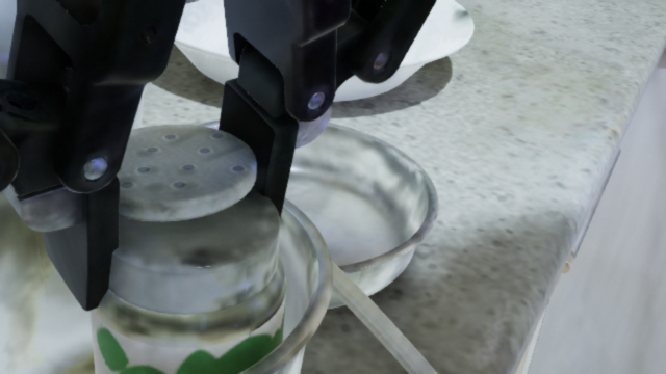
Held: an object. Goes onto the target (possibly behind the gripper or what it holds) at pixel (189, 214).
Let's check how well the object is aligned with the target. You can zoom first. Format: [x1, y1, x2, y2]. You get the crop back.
[20, 4, 390, 374]
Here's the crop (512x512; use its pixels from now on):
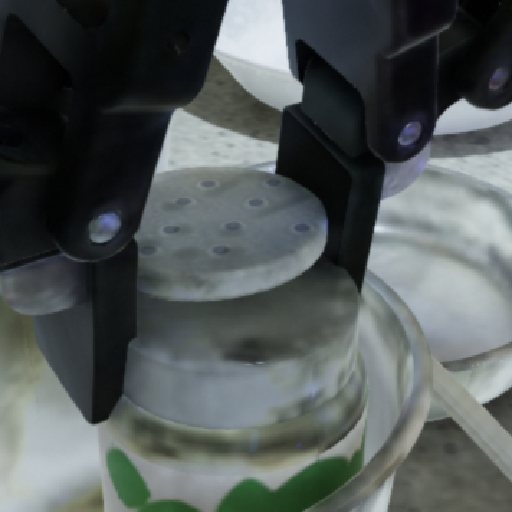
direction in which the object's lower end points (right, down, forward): [-0.05, 0.87, 0.49]
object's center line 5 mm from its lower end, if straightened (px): (208, 214)
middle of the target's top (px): (234, 290)
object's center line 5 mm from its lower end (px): (206, 214)
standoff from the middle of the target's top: 5.3 mm
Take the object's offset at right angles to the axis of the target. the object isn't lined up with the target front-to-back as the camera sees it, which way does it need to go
forward, toward the camera
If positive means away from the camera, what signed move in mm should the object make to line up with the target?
-7.0 mm
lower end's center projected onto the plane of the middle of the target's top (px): (208, 268)
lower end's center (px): (208, 241)
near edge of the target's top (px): (236, 366)
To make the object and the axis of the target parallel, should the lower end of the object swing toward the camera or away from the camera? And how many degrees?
1 degree away
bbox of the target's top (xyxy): [103, 228, 359, 366]
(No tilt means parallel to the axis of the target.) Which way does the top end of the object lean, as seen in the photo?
Left
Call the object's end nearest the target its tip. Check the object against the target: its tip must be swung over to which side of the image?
Left
